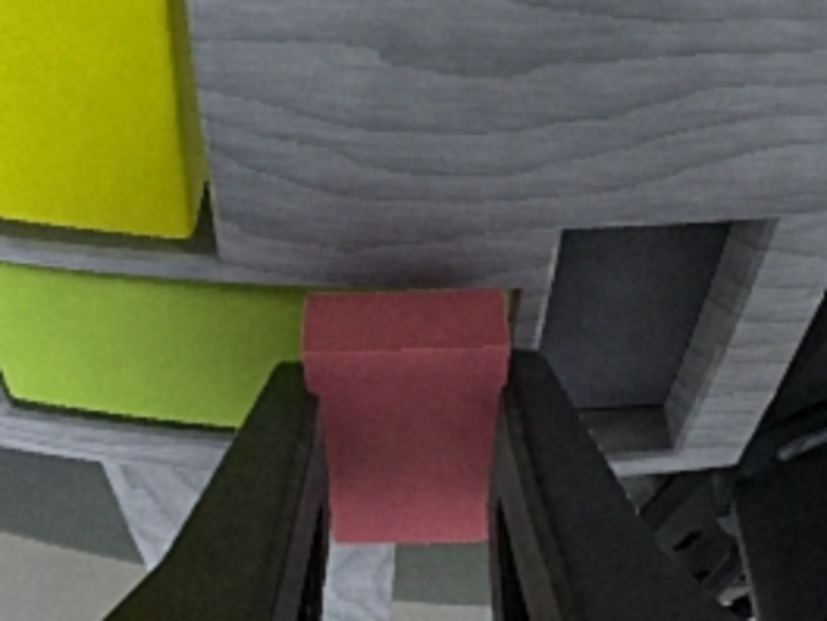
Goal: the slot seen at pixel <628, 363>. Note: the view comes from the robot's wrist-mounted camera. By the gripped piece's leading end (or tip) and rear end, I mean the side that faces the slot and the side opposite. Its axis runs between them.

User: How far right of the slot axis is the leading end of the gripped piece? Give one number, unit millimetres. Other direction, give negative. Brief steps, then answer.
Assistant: Leading end at (408, 407), slot at (628, 363)
Gap along the axis ≈ 3.2 mm
Pushed straight in, it lands at (408, 384)
Its miss has a component of 222.6 px left
Scale that way ≈ 8.95 px/mm
Offset = 222.6 / 8.95 = 24.9 mm
Answer: -24.9
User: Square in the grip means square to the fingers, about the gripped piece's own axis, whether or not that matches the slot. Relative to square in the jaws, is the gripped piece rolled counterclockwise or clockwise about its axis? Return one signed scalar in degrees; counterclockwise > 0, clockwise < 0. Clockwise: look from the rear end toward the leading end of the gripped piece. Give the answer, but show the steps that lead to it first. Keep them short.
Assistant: Across its leading end, its midline runs from (321, 408) to (494, 404)
Square in the fingers, that would run from (321, 407) to (494, 405)
So it's rolled about 1° counterclockwise
Answer: 1
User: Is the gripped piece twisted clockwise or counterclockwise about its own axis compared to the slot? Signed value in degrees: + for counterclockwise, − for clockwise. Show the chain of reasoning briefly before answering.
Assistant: Across its leading end, its midline runs from (321, 408) to (494, 404)
Matched to the slot, that would run from (321, 406) to (494, 406)
So it's rolled about 3° counterclockwise
Answer: 3
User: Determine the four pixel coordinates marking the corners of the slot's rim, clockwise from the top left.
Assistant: (559, 230), (775, 219), (676, 455), (509, 465)
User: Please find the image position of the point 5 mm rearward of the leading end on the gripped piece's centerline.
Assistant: (408, 444)
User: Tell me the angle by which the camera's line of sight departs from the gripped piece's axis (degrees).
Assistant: 57°
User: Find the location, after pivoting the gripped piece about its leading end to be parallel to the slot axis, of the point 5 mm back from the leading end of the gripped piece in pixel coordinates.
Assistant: (408, 445)
